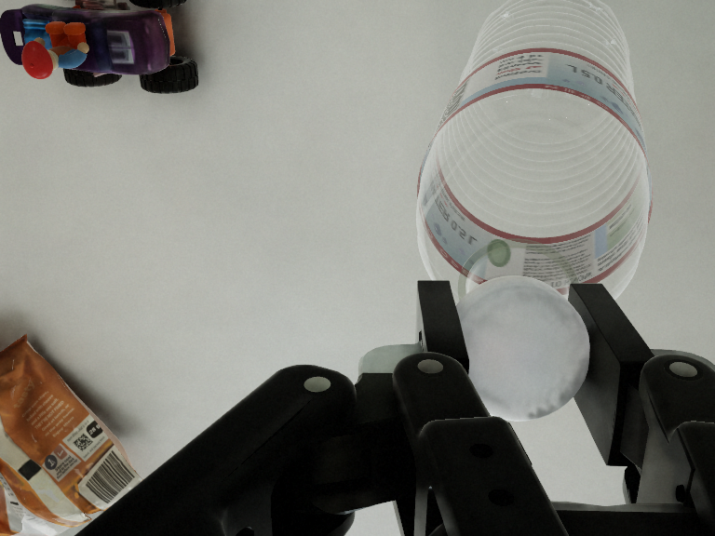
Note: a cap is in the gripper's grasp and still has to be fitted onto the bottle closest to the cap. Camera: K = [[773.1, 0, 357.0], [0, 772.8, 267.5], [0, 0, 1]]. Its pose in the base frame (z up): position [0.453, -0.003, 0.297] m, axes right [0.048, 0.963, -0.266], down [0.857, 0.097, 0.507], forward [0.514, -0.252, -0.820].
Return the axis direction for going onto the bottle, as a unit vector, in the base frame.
[0.00, 0.00, -1.00]
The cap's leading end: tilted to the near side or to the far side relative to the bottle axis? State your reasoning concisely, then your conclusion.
Leading end at (511, 341)
10 mm back along its center line: (520, 355)
If it were straight, that would be at (506, 370)
The difference has a component of 15.1 px to the near side
At about 3.99 px/mm, that's 15.1 / 3.99 = 3.8 mm
Its rear end leans asin(3.8 / 10) = 22° that way, so its leading end points to the far side
Answer: Far side
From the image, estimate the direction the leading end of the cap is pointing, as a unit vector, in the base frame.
[0.36, -0.25, -0.90]
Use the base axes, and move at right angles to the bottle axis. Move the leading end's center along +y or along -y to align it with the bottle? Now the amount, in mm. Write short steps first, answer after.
Move right ≈ -0.5 mm, along [0.09, 1.00, 0.00]
Move to the far side ≈ -0.4 mm, along [1.00, -0.09, 0.00]
y: -0.5 × 1.0 + -0.4 × -0.09 = -0.5 mm
Answer: 0.5 mm -y
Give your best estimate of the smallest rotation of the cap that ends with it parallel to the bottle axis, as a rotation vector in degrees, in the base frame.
[15, 21, 0]
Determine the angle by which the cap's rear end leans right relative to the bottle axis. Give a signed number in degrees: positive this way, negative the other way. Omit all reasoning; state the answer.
12
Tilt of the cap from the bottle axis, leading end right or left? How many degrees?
12° left
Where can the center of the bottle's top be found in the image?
(513, 317)
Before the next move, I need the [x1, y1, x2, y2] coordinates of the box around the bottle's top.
[462, 273, 566, 359]
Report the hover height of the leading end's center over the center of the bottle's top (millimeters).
8.2
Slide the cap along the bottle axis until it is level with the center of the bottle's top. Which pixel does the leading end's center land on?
(515, 319)
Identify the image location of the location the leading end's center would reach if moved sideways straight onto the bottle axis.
(509, 339)
